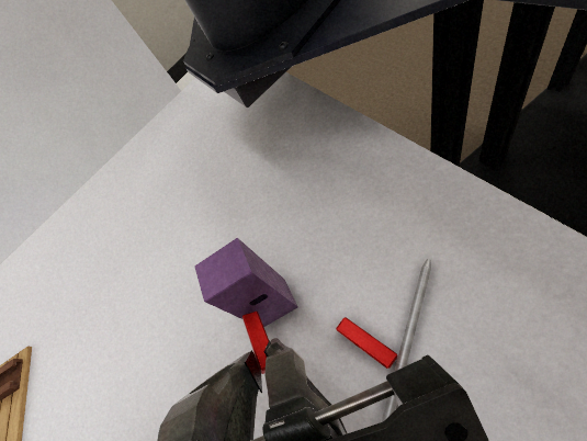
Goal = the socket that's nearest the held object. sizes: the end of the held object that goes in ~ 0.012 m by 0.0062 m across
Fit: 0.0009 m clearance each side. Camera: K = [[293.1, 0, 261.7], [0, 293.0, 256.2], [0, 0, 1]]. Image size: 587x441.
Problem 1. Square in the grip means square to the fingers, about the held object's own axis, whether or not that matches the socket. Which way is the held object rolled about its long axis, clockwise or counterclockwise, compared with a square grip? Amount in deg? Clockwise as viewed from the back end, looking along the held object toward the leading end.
Hard to tell from this view: probably between 32 degrees clockwise and 1 degree clockwise. A closer look or another angle would help.

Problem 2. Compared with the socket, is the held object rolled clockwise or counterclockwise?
clockwise

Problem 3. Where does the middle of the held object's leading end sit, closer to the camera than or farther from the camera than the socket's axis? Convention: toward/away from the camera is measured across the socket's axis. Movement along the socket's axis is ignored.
farther

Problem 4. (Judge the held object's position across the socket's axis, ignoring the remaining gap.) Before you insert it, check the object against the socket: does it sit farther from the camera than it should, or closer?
Farther

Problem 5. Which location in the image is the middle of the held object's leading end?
[249, 313]

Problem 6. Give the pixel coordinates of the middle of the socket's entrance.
[258, 299]

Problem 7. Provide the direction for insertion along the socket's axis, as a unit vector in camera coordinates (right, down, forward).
[-0.34, -0.75, 0.57]

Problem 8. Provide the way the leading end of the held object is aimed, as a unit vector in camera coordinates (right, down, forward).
[-0.33, -0.76, 0.56]

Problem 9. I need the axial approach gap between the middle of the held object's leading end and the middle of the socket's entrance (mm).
3.1 mm

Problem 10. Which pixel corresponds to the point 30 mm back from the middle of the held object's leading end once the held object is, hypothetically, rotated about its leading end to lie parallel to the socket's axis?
[263, 352]

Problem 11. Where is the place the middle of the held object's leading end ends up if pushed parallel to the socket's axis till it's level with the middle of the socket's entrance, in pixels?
[248, 309]

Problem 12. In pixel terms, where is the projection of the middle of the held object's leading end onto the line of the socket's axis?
[260, 303]
